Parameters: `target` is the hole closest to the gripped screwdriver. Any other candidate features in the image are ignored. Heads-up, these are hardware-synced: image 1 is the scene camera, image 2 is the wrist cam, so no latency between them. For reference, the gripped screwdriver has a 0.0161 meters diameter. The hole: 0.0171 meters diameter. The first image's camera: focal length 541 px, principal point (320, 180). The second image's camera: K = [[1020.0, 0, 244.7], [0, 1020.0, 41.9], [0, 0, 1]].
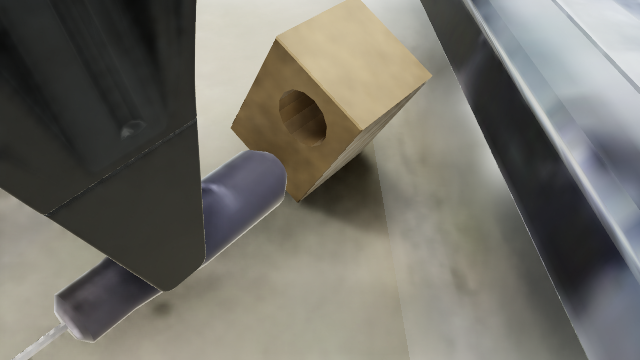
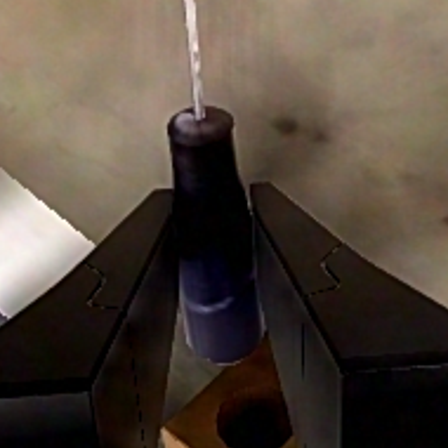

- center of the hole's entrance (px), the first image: (302, 118)
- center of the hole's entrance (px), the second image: (256, 419)
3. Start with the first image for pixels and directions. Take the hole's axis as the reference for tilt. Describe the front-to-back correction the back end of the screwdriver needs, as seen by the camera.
Leaning toward the camera
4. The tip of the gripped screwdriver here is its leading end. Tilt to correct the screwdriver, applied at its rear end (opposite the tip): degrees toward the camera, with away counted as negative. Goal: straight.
2°
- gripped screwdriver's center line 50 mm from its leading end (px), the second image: (204, 151)
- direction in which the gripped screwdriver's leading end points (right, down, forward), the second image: [0.07, 0.85, 0.52]
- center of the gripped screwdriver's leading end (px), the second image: (227, 346)
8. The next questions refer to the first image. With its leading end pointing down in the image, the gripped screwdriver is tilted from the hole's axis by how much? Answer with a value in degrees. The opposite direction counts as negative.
-1
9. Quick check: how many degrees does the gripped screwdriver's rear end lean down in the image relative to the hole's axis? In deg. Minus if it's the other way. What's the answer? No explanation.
1
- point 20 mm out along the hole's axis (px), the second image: (248, 355)
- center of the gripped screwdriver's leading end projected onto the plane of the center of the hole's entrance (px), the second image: (234, 402)
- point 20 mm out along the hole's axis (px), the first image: (249, 153)
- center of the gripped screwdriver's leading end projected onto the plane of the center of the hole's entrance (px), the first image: (317, 136)
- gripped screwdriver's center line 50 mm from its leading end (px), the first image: (100, 299)
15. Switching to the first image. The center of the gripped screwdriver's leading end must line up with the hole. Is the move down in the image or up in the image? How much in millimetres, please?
up, 6 mm
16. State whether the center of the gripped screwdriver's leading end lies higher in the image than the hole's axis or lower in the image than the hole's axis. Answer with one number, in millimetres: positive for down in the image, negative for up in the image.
6
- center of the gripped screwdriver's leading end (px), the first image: (273, 168)
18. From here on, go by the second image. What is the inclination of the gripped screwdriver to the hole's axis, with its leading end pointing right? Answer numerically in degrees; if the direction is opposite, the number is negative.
-1
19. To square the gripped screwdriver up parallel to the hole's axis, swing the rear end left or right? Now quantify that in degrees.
left, 1 degree
